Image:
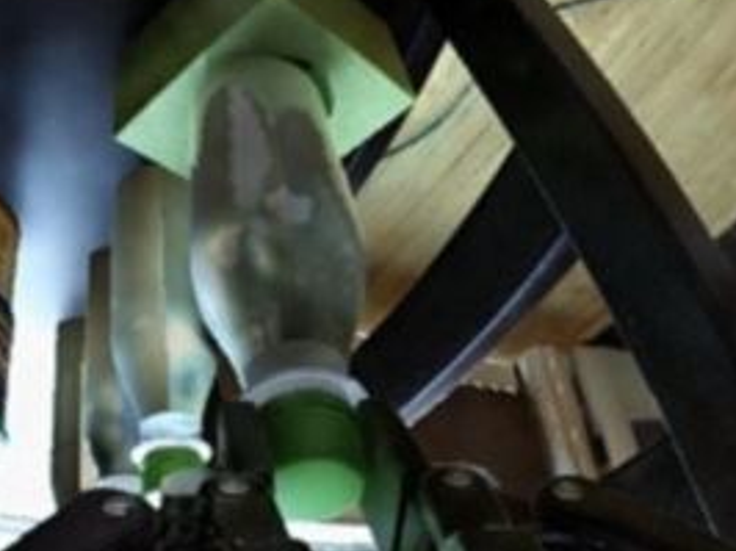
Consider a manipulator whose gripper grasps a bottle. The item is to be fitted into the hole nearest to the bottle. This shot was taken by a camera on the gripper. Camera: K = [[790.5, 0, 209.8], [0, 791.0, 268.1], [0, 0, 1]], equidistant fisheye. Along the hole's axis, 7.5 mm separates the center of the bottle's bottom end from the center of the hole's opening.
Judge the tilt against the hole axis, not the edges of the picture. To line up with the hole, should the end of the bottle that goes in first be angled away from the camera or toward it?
toward
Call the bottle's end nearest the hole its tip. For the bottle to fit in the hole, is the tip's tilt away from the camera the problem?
Yes
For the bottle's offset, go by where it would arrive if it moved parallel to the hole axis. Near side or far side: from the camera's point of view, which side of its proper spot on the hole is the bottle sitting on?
Near side
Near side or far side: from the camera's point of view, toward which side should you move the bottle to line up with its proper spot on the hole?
Far side
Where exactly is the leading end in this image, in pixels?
(257, 117)
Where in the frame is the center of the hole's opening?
(268, 107)
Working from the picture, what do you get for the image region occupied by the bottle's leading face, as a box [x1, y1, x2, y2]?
[190, 56, 323, 173]
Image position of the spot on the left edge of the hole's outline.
(202, 118)
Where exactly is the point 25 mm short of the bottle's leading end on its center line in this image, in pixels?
(262, 151)
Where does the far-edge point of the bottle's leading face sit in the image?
(267, 173)
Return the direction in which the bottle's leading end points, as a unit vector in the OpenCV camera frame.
[-0.02, -0.62, 0.78]
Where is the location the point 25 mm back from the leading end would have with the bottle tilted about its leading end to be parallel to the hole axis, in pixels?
(265, 165)
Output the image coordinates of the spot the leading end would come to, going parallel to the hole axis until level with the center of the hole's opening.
(254, 104)
